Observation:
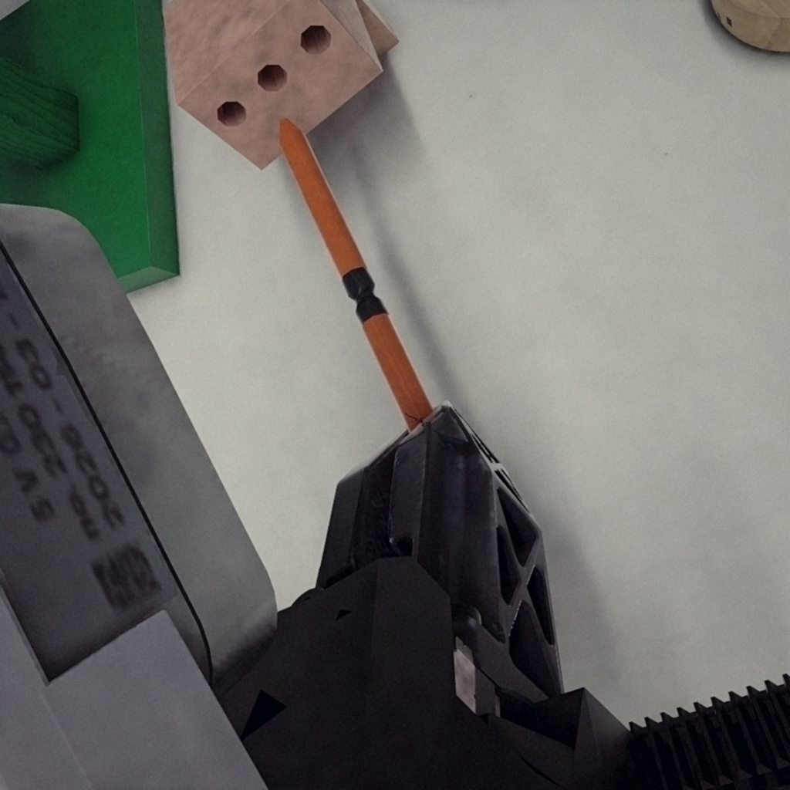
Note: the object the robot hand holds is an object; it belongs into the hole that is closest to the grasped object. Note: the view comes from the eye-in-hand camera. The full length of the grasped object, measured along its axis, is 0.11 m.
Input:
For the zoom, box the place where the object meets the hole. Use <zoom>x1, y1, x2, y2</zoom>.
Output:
<zoom>190, 20, 400, 230</zoom>
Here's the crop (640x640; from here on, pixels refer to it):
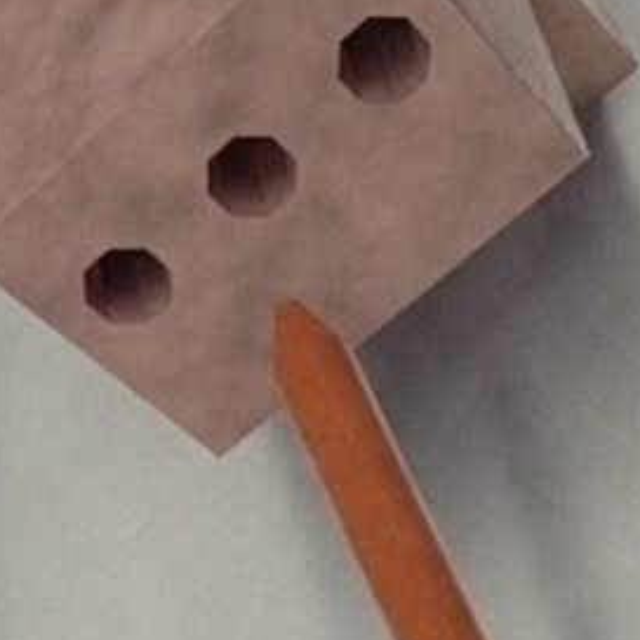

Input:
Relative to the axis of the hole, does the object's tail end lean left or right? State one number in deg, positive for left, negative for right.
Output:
-8

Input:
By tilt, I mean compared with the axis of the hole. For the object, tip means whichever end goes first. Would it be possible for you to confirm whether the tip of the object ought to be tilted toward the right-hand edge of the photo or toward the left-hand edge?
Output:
It ought to be tilted toward the right-hand edge.

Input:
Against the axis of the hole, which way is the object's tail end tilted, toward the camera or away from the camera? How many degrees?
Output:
away, 11 deg

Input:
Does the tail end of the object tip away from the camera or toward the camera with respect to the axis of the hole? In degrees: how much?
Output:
away, 11 deg
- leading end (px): x=287, y=310
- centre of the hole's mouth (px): x=252, y=177
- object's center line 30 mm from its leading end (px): x=416, y=591
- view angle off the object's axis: 50 deg
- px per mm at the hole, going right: 11.3
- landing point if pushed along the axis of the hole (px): x=251, y=174
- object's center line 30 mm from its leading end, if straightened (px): x=352, y=558
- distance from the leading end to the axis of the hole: 0.3 mm
